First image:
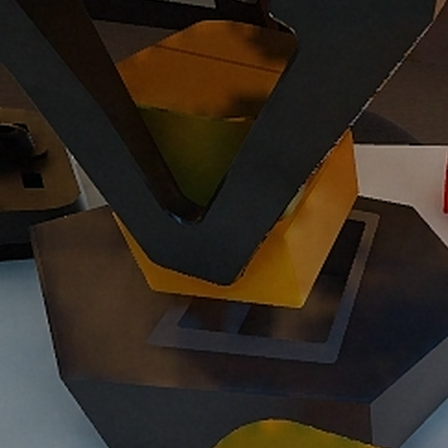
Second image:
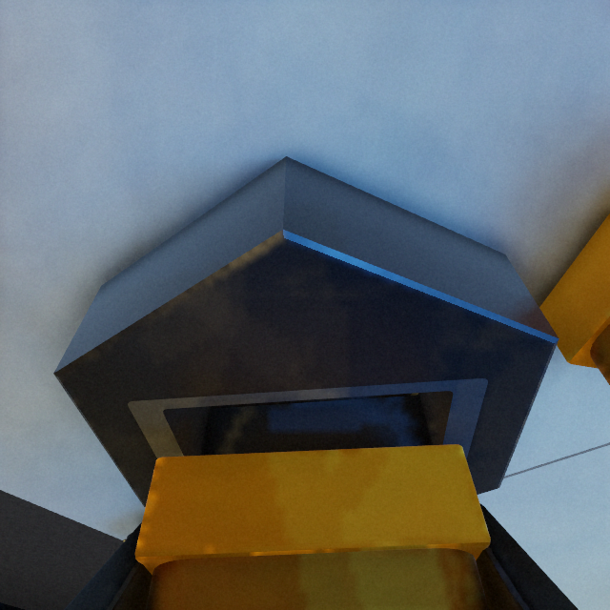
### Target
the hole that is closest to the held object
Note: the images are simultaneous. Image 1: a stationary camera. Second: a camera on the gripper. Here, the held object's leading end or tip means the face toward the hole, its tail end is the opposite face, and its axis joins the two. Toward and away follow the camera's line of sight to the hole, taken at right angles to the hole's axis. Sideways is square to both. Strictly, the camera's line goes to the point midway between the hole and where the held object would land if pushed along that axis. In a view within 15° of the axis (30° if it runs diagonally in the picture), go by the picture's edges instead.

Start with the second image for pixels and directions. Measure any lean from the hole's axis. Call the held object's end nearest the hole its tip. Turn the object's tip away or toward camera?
away

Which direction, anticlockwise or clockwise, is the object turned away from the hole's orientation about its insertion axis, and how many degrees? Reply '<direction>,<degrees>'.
clockwise,3

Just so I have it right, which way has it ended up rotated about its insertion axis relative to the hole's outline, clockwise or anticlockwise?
Clockwise

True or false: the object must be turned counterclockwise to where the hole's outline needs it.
True

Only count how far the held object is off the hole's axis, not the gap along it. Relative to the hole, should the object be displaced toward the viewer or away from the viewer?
Toward the viewer

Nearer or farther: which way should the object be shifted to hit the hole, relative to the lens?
Nearer

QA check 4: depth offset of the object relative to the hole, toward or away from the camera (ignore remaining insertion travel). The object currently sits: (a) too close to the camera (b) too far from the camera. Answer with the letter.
b
